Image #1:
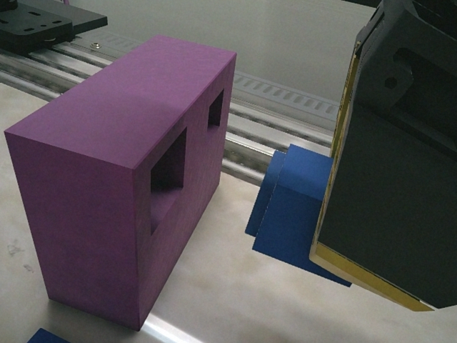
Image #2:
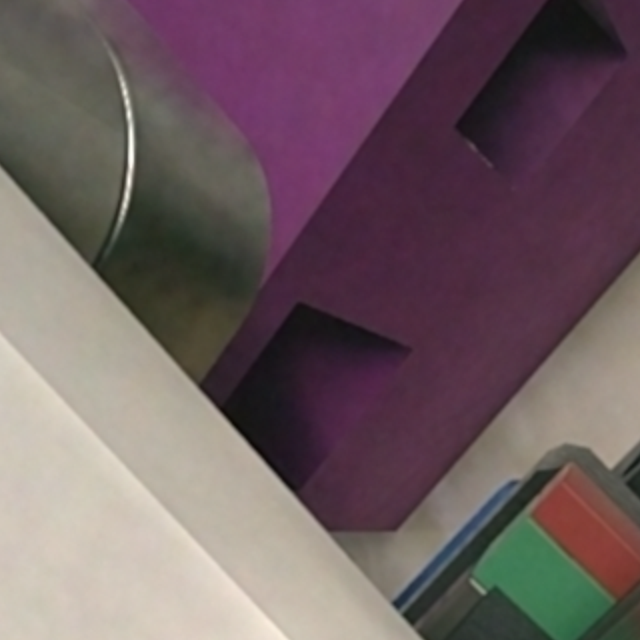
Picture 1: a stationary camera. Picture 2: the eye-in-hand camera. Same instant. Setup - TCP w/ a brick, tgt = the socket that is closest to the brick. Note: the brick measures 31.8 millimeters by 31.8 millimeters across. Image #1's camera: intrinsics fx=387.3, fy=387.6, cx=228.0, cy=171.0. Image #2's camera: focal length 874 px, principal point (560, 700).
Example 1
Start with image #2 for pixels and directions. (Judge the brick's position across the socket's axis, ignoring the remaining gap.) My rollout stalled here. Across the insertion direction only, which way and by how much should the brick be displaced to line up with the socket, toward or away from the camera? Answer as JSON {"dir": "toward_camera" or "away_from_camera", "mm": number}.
{"dir": "away_from_camera", "mm": 4.2}
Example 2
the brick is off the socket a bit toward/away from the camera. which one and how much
toward, 4.2 mm
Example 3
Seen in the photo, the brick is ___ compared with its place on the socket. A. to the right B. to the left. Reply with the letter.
A
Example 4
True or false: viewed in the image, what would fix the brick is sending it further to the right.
False
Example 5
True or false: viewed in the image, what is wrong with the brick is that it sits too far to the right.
True
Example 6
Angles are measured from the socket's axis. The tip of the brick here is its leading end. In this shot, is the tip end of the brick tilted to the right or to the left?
It's tilted to the left.
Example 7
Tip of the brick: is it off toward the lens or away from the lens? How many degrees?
Toward the lens, 5°
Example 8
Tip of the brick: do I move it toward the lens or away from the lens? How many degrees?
Away from the lens, 5°
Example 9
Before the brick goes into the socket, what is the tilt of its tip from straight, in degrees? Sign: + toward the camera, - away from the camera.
+5°
